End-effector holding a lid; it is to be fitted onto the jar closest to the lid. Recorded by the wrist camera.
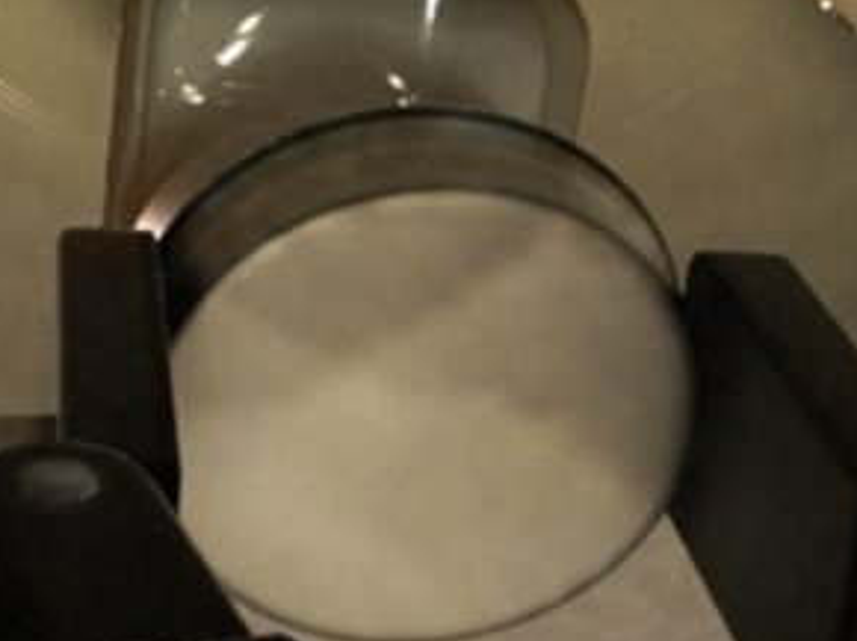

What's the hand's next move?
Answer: Swing the lid's tail end 5.2° left and 7.5° towards the camera, pivoting on its leading end. Move the lid 4.3 mm left. Then slide it straight on.
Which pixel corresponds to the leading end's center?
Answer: (397, 350)
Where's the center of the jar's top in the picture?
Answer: (340, 318)
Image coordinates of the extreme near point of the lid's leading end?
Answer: (378, 103)
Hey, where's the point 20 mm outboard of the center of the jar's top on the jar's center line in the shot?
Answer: (349, 433)
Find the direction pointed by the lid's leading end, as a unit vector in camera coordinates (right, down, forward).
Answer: [0.01, -0.47, 0.88]
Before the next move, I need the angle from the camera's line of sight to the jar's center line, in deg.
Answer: 25.1
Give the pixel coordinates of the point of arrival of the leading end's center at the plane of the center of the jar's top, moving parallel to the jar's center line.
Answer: (392, 310)
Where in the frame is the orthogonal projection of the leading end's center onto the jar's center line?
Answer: (343, 358)
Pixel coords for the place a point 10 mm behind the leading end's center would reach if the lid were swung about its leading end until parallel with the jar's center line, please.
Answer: (405, 408)
